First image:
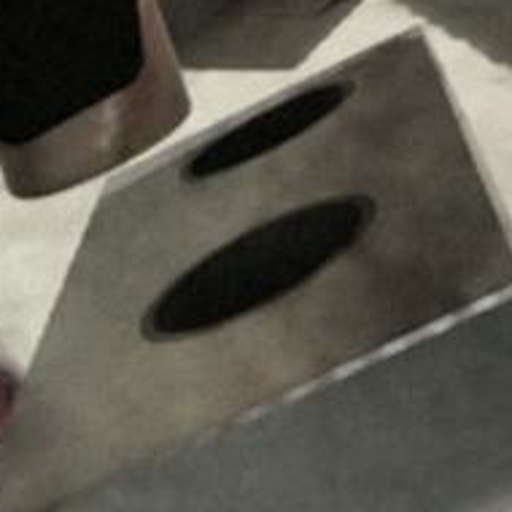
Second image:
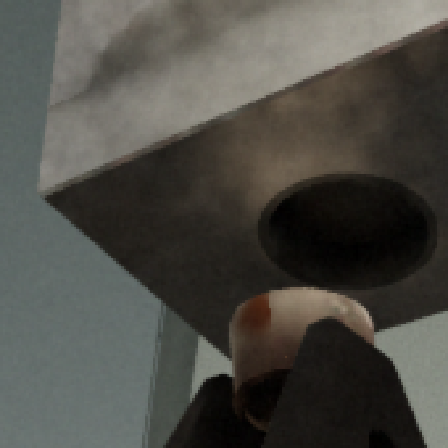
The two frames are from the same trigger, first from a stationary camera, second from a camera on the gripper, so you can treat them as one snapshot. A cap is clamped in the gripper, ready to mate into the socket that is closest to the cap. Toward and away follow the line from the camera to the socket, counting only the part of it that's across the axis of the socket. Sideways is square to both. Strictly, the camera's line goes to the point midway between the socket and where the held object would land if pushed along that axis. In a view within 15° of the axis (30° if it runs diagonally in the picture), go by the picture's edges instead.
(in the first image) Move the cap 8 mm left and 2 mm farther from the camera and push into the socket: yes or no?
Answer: No. That move goes the wrong way. Tilt the cap's tail end 3° left, pivoting on its leading end. Shift the cap 8 mm right and 2 mm farther from the camera. Then push it straight in.
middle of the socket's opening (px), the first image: (255, 265)
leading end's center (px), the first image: (102, 152)
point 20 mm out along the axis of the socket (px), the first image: (164, 97)
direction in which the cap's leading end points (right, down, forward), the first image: [0.33, 0.87, 0.37]
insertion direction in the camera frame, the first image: [0.40, 0.85, 0.35]
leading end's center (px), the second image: (302, 325)
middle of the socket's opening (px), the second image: (348, 235)
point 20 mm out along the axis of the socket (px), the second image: (353, 349)
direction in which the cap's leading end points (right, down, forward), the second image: [-0.04, -0.90, 0.43]
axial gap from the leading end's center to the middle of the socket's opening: 19 mm
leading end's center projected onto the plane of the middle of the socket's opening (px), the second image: (300, 217)
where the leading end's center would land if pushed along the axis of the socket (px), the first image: (193, 310)

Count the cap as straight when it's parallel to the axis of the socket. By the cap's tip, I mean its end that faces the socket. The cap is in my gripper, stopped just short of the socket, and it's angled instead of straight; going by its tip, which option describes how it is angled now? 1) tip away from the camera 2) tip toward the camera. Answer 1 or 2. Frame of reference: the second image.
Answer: 2
